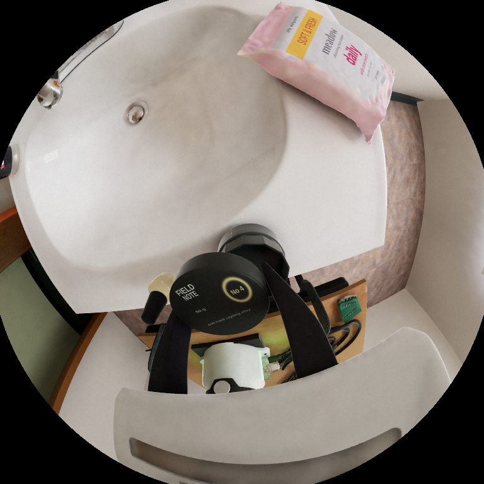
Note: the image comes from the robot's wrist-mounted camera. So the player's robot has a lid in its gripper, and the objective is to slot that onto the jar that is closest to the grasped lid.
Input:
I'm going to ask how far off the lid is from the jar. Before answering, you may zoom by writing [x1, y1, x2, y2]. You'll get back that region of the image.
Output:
[110, 140, 350, 380]
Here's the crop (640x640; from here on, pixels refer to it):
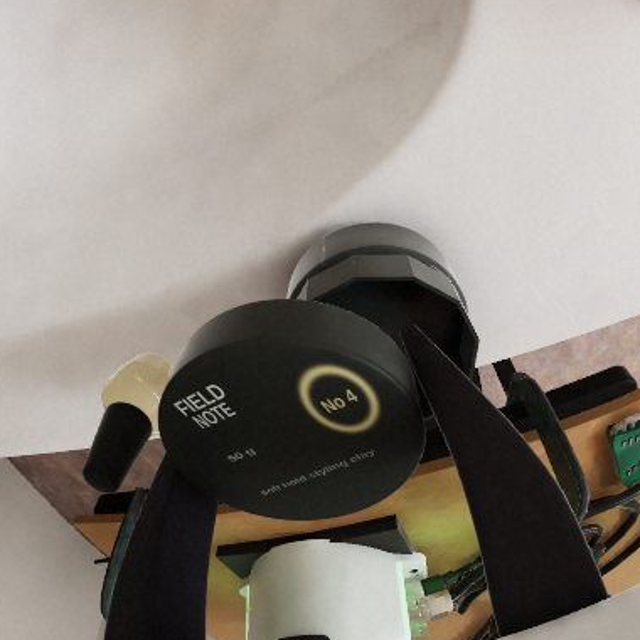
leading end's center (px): [294, 402]
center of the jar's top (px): [380, 364]
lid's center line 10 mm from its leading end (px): [291, 425]
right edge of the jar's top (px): [477, 361]
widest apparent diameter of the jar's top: 198 px
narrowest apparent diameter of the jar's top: 156 px
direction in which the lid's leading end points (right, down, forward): [-0.03, -0.45, 0.89]
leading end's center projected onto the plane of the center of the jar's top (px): [297, 368]
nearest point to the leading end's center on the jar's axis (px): [384, 398]

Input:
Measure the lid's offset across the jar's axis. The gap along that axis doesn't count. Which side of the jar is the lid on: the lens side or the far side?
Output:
the far side

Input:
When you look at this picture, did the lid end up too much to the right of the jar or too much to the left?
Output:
left

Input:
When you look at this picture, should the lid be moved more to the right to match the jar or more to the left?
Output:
right
